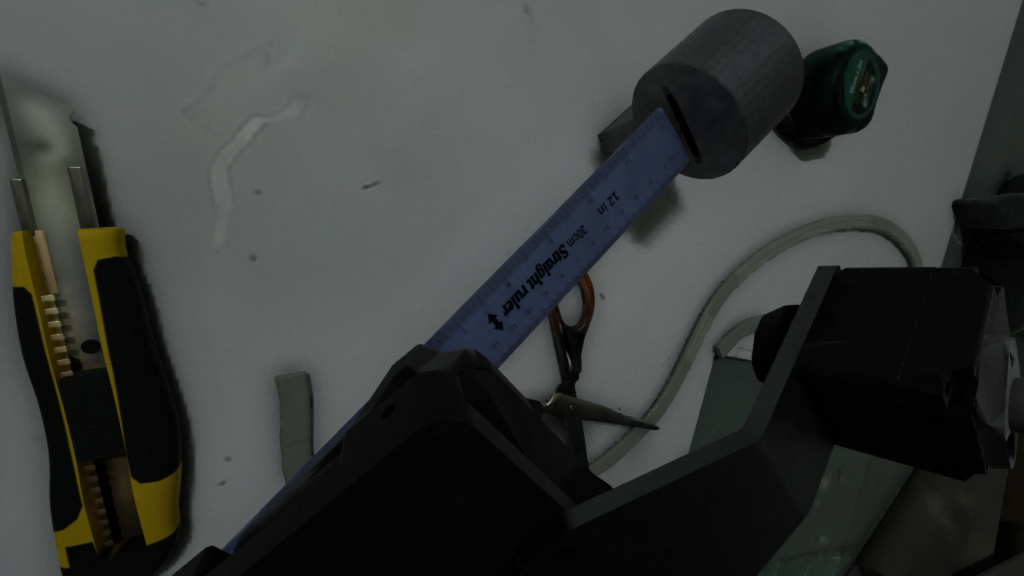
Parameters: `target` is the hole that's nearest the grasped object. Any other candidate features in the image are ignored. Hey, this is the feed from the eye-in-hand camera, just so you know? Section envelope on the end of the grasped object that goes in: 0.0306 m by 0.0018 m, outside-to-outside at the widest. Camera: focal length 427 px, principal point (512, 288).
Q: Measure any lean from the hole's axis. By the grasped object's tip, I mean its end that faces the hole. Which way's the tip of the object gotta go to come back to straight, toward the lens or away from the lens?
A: Away
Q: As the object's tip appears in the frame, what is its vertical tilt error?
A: Tip tilted up
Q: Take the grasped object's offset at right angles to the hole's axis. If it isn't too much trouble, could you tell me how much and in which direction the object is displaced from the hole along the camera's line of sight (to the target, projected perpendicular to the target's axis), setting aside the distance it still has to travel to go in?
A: 2 mm away from the camera
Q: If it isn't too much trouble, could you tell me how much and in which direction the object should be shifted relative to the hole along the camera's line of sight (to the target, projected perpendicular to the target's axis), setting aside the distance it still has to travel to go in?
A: 2 mm toward the camera
